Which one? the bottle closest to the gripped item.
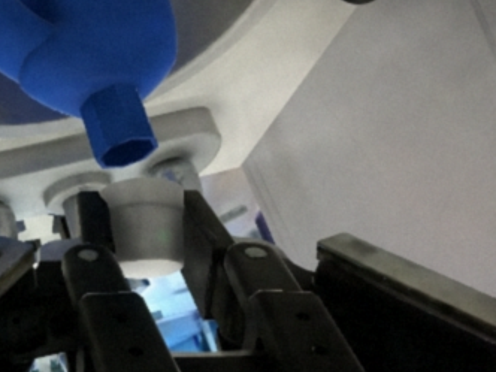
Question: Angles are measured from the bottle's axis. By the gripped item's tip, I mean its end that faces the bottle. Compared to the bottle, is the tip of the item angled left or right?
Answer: Right.
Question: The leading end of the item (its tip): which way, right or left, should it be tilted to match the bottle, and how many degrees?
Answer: Left, 14°
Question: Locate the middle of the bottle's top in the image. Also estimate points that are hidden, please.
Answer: (127, 153)
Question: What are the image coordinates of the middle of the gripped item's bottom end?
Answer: (139, 194)
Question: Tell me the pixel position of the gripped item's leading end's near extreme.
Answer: (134, 177)
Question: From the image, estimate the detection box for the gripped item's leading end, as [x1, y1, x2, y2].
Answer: [96, 176, 183, 210]
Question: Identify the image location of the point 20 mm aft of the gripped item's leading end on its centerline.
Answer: (144, 259)
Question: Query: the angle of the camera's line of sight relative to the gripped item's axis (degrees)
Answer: 67°
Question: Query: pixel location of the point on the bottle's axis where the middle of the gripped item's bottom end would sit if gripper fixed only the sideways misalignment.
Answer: (141, 194)
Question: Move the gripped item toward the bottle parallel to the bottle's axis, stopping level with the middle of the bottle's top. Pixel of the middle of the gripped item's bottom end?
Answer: (125, 153)
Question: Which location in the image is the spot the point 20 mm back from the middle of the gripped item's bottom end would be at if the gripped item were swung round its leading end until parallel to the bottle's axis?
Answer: (161, 257)
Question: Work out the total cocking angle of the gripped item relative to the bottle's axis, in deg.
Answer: 14°
